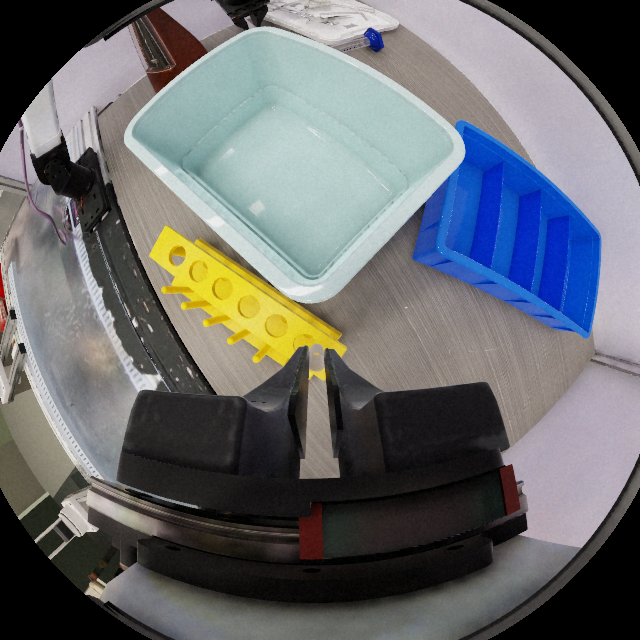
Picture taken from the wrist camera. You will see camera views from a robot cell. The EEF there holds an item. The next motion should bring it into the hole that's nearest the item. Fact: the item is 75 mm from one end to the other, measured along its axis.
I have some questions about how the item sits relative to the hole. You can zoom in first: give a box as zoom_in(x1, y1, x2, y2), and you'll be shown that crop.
zoom_in(250, 300, 350, 400)
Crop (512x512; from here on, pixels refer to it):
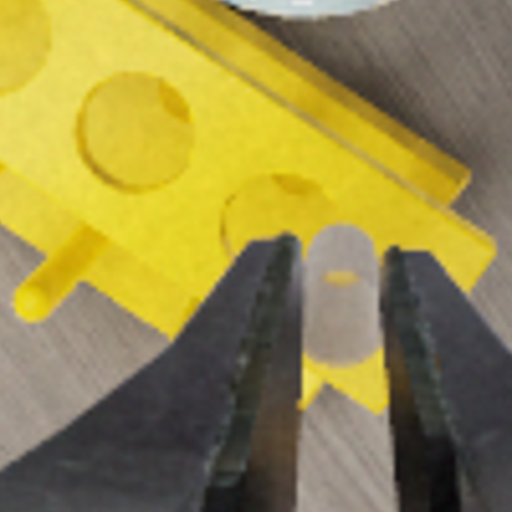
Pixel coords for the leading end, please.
[342, 253]
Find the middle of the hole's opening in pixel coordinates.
[281, 231]
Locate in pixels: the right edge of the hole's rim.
[341, 232]
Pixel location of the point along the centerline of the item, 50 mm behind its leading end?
[340, 289]
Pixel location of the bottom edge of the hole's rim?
[282, 290]
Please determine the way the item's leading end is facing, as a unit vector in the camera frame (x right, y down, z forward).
[-0.01, 0.02, 1.00]
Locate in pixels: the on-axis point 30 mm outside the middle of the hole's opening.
[270, 271]
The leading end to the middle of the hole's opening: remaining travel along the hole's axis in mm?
Hard to tell from nearly end-on: probably 6 to 30 mm. A side view would help.
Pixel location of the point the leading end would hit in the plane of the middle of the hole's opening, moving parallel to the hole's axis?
[342, 241]
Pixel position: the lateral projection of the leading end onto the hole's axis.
[278, 243]
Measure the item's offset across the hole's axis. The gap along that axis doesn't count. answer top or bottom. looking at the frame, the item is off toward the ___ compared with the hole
bottom
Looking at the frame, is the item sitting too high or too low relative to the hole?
Too low
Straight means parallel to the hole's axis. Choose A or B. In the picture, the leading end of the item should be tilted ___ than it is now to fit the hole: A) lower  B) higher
B
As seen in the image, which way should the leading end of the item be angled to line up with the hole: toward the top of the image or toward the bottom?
top
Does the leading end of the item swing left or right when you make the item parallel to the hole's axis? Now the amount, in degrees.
right, 1 deg
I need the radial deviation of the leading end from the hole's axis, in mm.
11 mm
